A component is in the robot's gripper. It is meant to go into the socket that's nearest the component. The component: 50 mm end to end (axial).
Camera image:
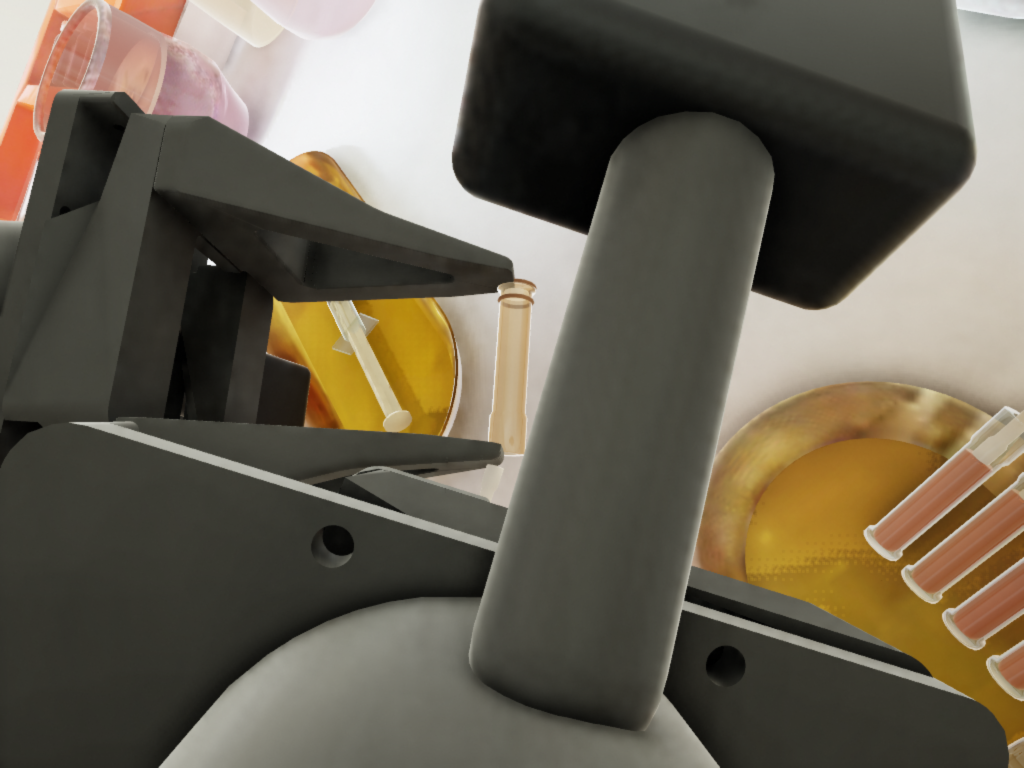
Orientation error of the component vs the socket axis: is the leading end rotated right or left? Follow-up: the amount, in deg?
16.8 deg right

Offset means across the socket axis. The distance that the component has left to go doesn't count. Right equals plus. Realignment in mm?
2.4 mm

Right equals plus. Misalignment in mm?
-2.4 mm

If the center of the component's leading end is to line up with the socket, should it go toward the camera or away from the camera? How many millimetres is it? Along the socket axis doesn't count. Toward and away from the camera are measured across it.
Unclear from this view: probably between 3.0 mm toward and 8.0 mm away. A closer look or another angle would help.

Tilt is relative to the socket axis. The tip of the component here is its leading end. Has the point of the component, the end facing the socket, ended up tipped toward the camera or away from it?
Toward the camera
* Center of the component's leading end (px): [495, 465]
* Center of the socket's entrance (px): [506, 453]
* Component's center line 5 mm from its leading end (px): [489, 485]
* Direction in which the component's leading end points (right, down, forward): [0.31, -0.95, 0.03]
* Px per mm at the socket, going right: 4.2
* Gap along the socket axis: 3.3 mm
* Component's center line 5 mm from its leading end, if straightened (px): [495, 487]
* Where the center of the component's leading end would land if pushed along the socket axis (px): [496, 451]
